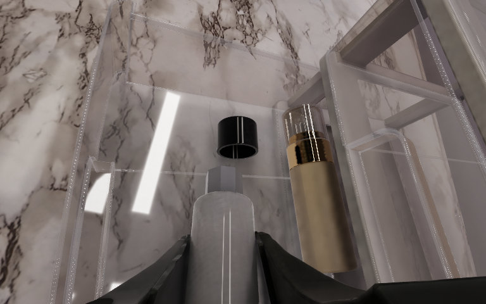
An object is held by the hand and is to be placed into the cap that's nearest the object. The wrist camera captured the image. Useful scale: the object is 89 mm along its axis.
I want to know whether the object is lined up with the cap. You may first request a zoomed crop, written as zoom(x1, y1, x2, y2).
zoom(90, 64, 330, 304)
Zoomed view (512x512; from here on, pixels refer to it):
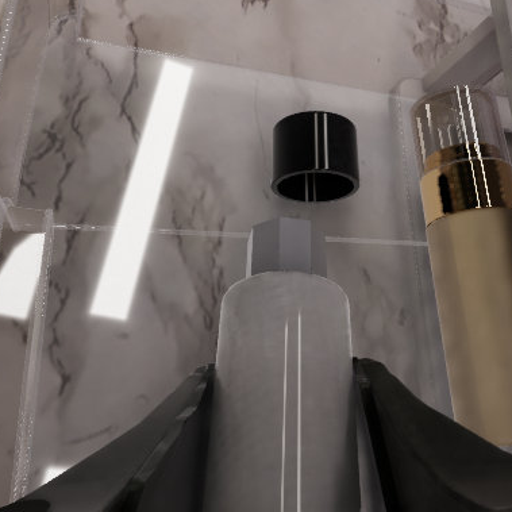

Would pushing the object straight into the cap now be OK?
Not yet. Swing the object's back end 15° further from the camera, pivoting on its leading end. Move the object 0.91 cm to the right and 0.44 cm further from the camera. Then slide it straight in.
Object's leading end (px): [286, 237]
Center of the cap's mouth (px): [315, 187]
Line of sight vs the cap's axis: 68°
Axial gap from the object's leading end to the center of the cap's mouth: 1.75 cm
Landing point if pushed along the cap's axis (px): [286, 182]
